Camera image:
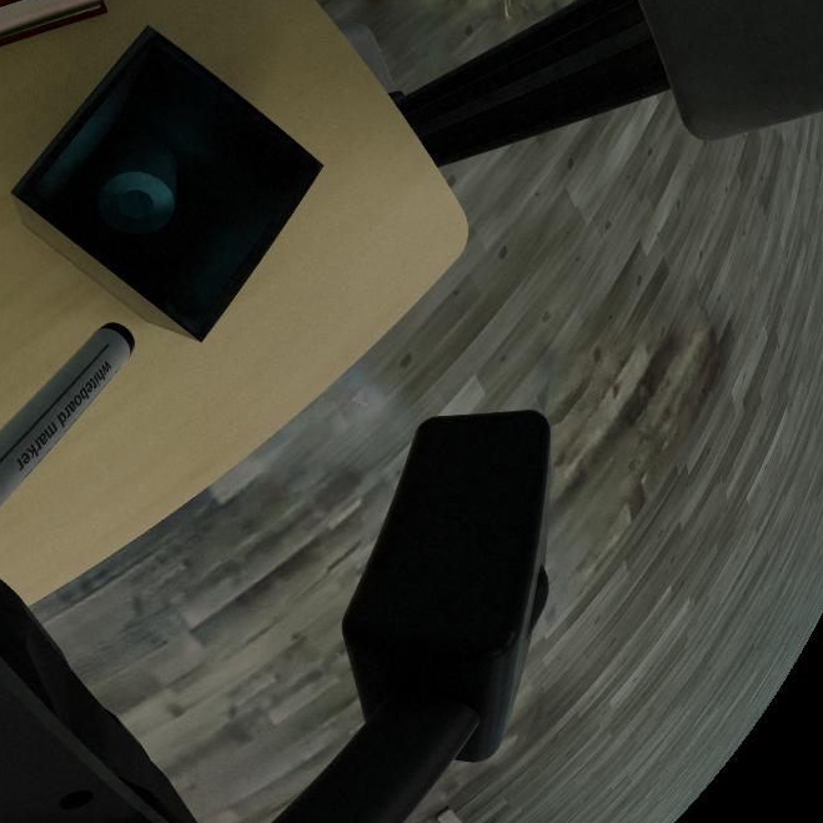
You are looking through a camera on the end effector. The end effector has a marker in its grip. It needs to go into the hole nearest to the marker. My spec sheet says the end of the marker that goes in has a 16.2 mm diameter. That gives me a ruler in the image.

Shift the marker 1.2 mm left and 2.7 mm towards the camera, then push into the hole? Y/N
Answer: No. That move goes the wrong way. Swing the marker's tail end 22° right and 8° away from the camera, pivoting on its leading end. Shift the marker 1.2 mm left and 2.7 mm away from the camera. Then guide it straight in.
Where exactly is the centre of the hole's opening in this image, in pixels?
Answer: x=136, y=204
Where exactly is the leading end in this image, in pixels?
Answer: x=119, y=337
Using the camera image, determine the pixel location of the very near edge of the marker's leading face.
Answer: x=122, y=322
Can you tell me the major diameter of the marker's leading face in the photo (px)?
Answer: 39 px
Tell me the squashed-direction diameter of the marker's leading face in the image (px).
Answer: 27 px
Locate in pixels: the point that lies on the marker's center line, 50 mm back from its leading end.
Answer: x=45, y=418
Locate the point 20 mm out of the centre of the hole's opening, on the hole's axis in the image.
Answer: x=132, y=228
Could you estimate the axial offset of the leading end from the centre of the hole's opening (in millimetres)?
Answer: 90.7 mm
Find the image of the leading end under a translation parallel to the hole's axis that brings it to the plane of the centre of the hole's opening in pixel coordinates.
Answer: x=139, y=200
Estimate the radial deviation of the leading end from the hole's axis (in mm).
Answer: 3.0 mm
